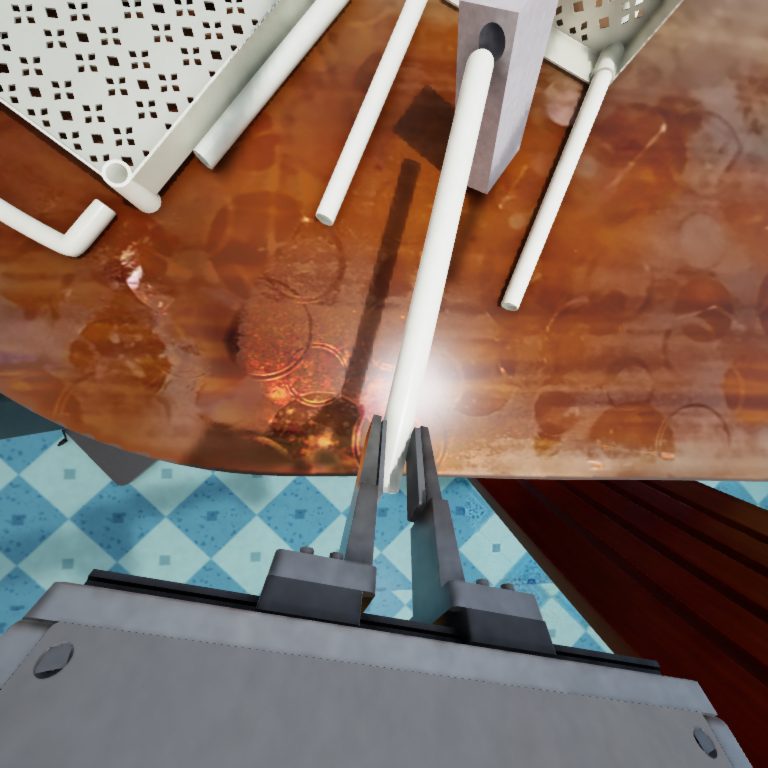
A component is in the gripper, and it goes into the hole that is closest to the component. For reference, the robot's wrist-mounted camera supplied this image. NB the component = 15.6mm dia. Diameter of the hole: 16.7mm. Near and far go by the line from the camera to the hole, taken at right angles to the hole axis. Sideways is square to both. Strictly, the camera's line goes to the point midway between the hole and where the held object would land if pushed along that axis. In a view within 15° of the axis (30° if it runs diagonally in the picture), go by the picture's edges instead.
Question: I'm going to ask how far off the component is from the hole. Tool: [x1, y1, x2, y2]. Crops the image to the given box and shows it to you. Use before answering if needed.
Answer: [360, 0, 550, 190]
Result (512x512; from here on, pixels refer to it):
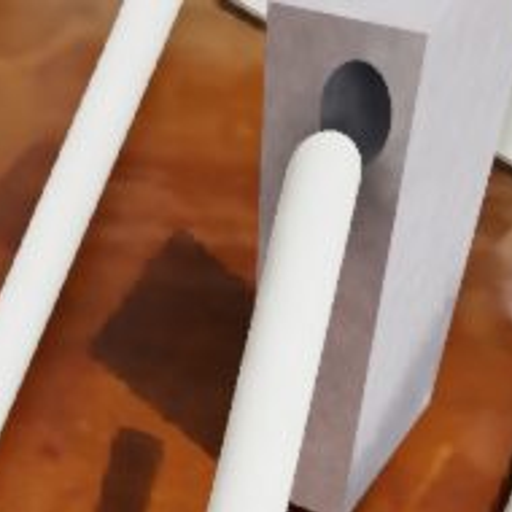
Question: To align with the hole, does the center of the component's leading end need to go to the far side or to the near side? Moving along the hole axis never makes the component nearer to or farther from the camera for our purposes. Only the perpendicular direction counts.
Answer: Near side
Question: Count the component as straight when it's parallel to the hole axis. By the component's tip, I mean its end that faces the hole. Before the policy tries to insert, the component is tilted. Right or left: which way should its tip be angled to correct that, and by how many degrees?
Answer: Right, 19.7 degrees
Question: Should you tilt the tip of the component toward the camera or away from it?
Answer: toward
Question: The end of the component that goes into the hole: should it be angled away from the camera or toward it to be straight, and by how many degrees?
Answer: Toward the camera, 10.7°
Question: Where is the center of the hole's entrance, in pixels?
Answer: (354, 116)
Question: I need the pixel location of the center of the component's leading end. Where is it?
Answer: (323, 175)
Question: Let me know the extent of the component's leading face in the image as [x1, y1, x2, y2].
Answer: [286, 129, 361, 217]
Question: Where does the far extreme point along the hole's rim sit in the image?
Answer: (328, 152)
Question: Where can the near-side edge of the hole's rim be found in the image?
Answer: (383, 78)
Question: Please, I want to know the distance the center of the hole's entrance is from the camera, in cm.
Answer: 25.9 cm
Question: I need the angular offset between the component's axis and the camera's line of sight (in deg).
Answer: 36.0 deg
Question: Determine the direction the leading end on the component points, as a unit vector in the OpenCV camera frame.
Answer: [0.23, -0.97, 0.09]
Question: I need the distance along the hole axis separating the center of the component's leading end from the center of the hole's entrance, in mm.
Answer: 9.3 mm
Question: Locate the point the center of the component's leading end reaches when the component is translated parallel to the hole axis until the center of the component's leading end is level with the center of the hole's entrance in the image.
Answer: (347, 143)
